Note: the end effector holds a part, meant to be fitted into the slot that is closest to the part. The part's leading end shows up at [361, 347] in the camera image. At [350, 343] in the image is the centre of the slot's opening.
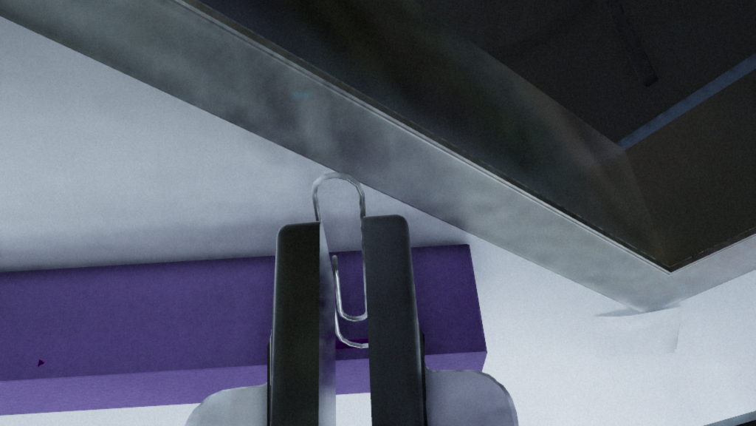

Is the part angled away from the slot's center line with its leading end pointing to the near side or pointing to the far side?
Near side
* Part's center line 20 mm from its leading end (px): [354, 285]
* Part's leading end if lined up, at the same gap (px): [350, 342]
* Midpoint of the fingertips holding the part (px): [348, 251]
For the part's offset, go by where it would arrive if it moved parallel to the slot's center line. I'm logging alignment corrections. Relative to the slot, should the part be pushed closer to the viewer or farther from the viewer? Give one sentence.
It should be pushed farther from the viewer.
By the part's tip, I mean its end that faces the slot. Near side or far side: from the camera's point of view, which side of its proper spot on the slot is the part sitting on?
Near side
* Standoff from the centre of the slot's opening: 1.0 mm
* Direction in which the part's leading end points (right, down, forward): [0.04, 0.73, 0.68]
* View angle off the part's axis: 35°
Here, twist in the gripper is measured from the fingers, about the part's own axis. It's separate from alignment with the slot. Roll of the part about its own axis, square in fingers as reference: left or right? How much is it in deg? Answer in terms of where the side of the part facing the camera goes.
7° left
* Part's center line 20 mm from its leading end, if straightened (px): [355, 303]
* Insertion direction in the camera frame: [0.03, 0.58, 0.81]
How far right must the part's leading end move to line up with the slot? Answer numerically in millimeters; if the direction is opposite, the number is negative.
-2.1
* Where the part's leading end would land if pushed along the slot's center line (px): [361, 349]
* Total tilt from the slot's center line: 11°
